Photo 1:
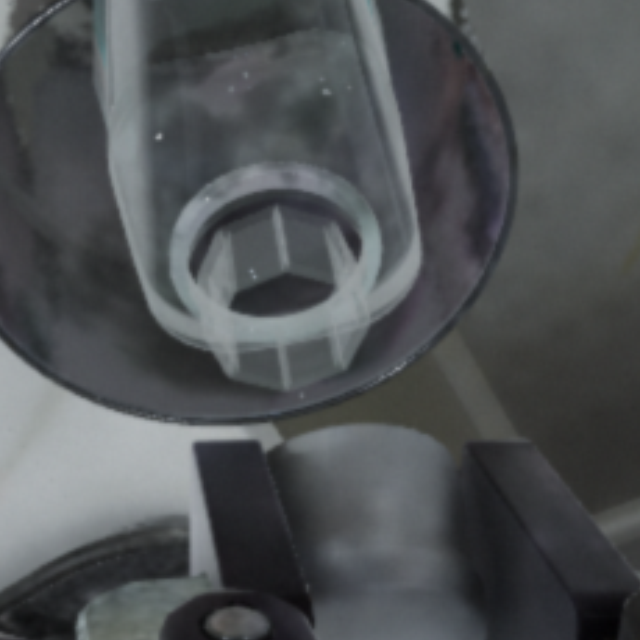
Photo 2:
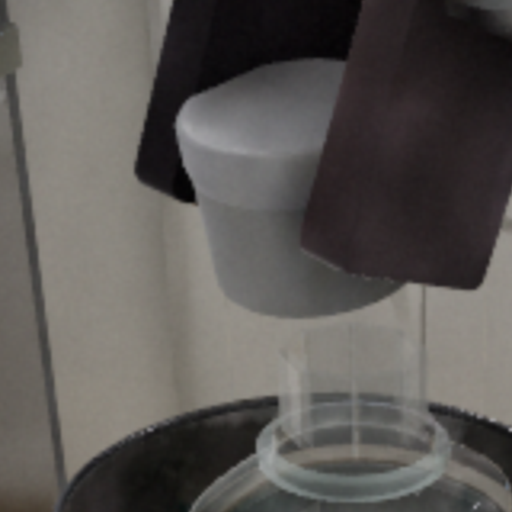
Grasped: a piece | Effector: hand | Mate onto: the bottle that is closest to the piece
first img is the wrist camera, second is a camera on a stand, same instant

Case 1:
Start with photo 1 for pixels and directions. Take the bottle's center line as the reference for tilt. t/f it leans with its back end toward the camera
false

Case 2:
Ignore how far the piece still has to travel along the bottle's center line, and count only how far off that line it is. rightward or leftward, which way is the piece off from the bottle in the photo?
rightward

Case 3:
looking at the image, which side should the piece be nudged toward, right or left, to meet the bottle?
left

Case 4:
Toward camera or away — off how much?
10.1 mm away from the camera.

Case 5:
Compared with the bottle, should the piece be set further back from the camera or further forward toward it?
Further forward
